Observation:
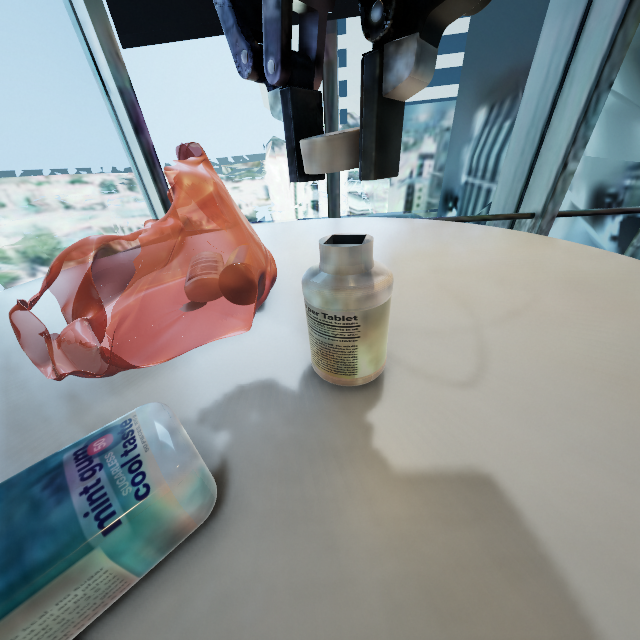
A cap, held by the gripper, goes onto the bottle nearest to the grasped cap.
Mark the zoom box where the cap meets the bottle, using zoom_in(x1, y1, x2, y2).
zoom_in(280, 80, 450, 250)
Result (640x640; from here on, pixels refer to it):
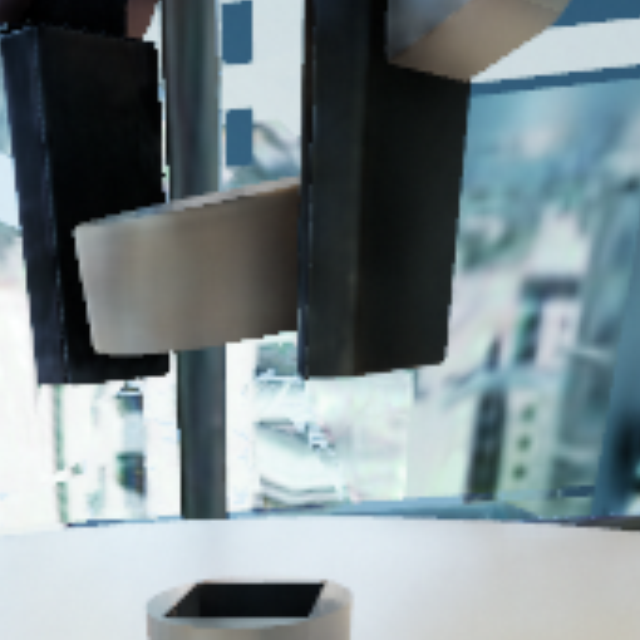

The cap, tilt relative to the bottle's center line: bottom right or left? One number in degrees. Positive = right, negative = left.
5

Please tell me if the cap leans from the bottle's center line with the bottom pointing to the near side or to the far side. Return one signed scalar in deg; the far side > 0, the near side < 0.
7
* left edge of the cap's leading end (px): (95, 345)
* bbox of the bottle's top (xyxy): [143, 574, 352, 628]
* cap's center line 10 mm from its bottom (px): (235, 222)
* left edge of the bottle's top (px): (144, 604)
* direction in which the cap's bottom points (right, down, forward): [0.16, 0.77, 0.61]

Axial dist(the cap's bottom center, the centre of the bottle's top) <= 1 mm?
no
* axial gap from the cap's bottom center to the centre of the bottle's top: 0.036 m
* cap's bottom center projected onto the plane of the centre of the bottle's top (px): (248, 599)
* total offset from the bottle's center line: 0.000 m
